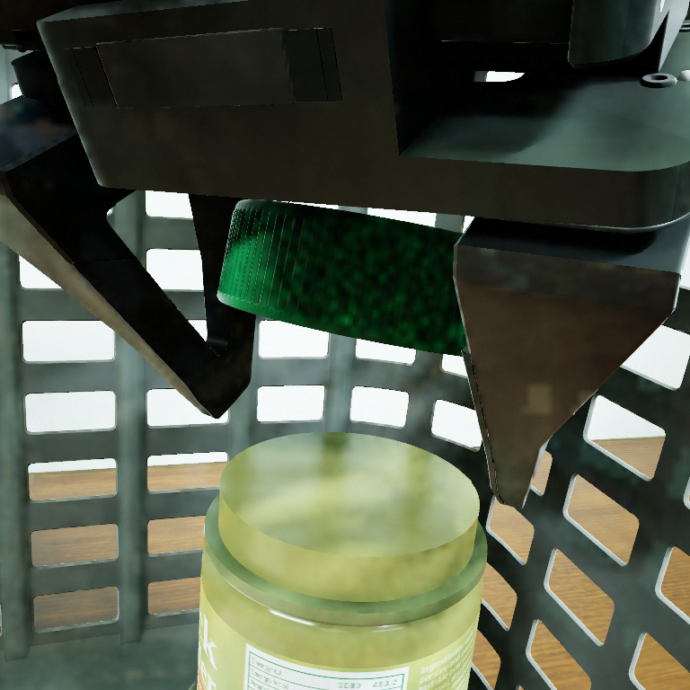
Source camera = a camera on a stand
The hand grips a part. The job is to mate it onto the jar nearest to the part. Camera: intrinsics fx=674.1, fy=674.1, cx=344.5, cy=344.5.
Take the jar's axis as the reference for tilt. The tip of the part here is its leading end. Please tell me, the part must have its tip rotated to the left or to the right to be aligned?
To the right.
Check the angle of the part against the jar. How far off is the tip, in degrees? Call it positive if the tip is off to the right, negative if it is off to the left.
-6°
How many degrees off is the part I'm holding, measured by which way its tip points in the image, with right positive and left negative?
-6°
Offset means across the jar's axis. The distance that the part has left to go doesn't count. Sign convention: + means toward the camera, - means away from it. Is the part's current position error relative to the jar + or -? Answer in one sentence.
The error is +.
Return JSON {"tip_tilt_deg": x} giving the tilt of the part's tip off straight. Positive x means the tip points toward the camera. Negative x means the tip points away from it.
{"tip_tilt_deg": 9}
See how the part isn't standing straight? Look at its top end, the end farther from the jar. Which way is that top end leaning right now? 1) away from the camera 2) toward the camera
1
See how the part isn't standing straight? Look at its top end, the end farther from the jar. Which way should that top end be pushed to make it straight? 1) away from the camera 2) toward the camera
2
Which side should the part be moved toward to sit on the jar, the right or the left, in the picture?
left
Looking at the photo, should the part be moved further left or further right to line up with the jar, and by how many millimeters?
Further left, 3.0 mm
